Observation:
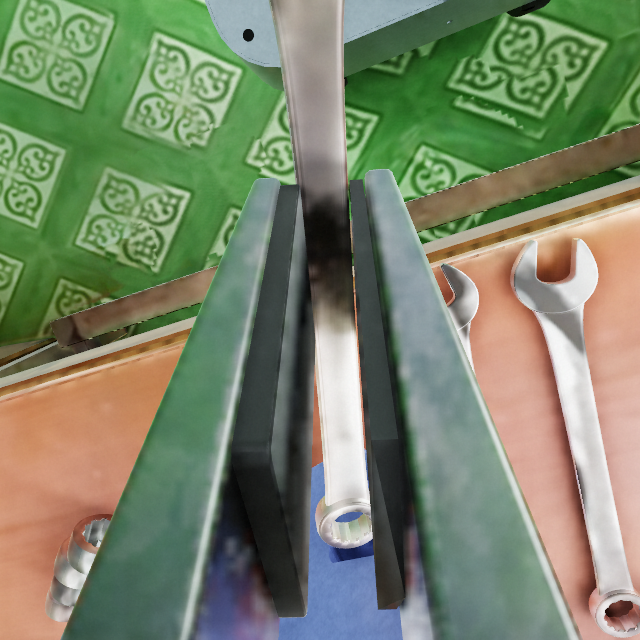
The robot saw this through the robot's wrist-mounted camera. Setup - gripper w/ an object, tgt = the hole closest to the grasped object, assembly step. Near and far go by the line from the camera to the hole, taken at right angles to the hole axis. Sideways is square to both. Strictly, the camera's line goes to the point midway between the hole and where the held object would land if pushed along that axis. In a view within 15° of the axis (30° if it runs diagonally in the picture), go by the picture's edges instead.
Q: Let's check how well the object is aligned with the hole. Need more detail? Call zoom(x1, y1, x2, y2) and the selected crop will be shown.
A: zoom(180, 300, 520, 640)
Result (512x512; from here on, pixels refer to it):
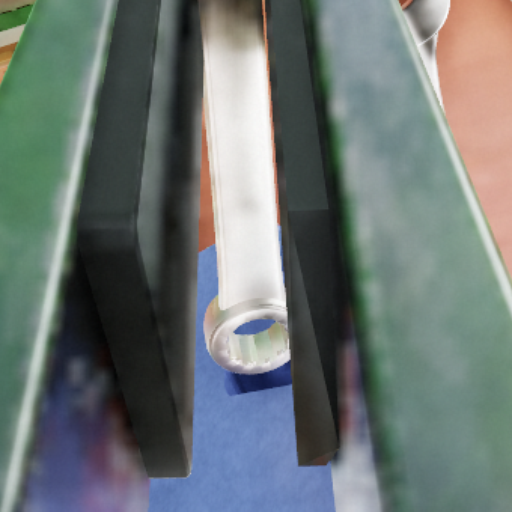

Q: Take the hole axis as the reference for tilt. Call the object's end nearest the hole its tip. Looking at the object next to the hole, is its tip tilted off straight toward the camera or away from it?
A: Its tip is tilted off toward the camera.

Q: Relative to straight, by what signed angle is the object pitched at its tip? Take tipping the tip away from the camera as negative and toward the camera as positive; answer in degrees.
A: +2°

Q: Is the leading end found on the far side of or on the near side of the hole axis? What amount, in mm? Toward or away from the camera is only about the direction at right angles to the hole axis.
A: Near side, 3.9 mm

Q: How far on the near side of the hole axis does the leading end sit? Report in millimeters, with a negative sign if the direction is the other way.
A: 3.9

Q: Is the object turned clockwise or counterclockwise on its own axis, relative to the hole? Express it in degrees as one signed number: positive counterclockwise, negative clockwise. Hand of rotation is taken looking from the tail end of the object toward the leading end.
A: 9

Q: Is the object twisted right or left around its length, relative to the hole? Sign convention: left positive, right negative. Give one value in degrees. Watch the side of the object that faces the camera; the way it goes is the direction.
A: -9

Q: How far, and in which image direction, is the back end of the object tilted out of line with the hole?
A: 14° to the right

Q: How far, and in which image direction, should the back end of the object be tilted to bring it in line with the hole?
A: 14° to the left
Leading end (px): (257,361)
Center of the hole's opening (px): (269,369)
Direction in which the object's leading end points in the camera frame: [0.09, 0.88, 0.47]

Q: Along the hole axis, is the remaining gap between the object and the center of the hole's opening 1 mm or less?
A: No
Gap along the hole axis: 9.3 mm
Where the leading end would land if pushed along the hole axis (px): (273,392)
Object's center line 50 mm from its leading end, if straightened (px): (142,132)
